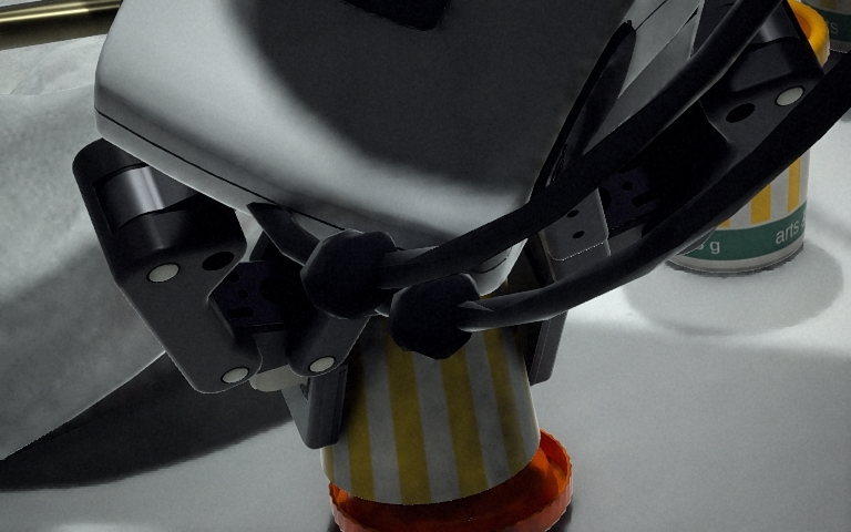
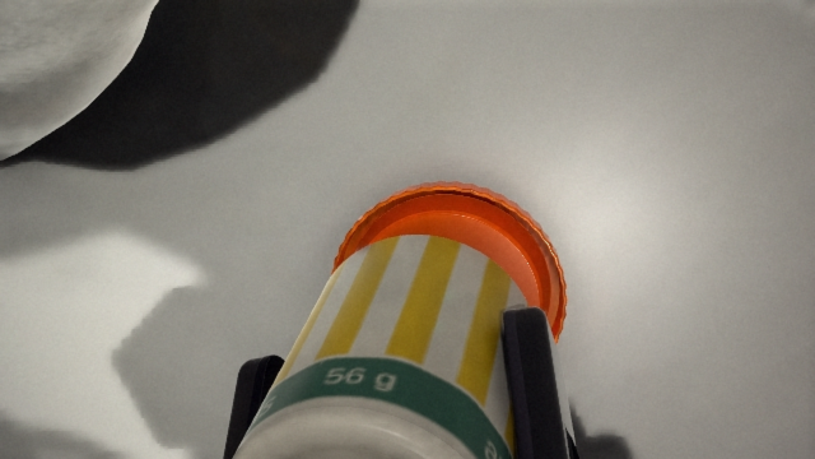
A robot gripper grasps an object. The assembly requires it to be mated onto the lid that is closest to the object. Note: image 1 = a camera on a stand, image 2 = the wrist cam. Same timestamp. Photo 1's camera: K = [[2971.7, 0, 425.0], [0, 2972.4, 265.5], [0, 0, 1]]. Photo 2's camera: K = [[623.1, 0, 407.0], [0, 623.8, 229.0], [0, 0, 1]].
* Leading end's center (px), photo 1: (430, 447)
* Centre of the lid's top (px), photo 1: (449, 469)
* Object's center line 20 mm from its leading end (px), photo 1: (419, 363)
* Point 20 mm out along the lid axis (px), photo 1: (441, 387)
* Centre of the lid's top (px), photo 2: (444, 303)
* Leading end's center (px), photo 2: (422, 341)
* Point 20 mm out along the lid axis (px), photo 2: (434, 350)
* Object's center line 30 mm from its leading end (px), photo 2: (393, 428)
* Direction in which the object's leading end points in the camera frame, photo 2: [0.18, -0.30, 0.94]
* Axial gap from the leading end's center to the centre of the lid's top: 0.9 cm
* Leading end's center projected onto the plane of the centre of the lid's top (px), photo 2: (427, 321)
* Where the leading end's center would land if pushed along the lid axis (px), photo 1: (434, 482)
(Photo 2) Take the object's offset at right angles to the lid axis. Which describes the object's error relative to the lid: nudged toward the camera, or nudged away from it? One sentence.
It's nudged away from the camera.
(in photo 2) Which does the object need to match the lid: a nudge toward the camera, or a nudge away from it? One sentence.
It needs a nudge toward the camera.
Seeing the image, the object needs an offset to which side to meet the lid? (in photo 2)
The right
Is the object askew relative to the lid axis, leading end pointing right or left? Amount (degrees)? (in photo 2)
Right, 1.8 degrees
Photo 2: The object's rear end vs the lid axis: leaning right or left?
Left
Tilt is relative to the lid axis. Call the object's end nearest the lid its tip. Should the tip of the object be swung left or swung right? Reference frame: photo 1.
It should be swung left.
